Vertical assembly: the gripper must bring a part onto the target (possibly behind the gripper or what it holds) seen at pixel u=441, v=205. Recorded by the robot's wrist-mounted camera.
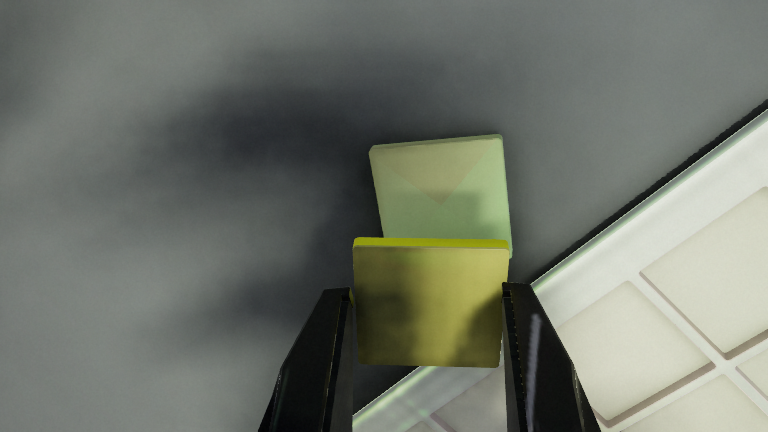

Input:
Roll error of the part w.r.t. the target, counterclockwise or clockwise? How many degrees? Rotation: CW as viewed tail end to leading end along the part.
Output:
clockwise, 9 degrees
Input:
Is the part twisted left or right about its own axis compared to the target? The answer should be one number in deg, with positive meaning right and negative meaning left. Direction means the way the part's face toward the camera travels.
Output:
9
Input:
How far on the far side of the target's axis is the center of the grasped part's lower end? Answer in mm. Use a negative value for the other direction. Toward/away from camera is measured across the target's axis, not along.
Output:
9.1
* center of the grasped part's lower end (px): (429, 299)
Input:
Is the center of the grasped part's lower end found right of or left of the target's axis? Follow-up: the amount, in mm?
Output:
right, 2.4 mm
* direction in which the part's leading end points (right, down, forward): [0.06, -0.50, 0.87]
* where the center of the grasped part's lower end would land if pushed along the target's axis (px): (442, 246)
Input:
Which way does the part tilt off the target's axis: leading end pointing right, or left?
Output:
left
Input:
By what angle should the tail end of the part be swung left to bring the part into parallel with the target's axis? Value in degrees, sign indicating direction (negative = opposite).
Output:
8
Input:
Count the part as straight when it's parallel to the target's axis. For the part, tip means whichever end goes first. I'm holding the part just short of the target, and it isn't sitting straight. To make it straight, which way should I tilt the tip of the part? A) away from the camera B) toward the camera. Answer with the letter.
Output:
A
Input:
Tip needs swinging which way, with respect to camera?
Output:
Away from the camera.
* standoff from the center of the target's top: 20.8 mm
